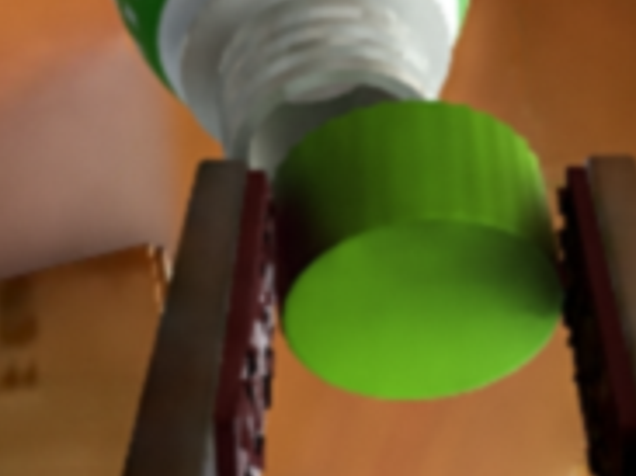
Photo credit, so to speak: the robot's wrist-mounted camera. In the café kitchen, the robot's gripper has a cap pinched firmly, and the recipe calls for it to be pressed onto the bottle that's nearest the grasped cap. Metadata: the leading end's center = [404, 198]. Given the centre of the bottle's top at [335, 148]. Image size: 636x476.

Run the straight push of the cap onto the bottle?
Not yet. Swing the cap's back end 4 deg to the right, pivoting on its leading end. Shift the cap 6.3 mm to the left and 2.0 mm toward the viewer. Then guide it straight on.
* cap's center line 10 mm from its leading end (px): [415, 268]
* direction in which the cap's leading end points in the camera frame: [-0.04, -0.58, 0.81]
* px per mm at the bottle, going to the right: 8.5
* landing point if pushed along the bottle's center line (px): [390, 147]
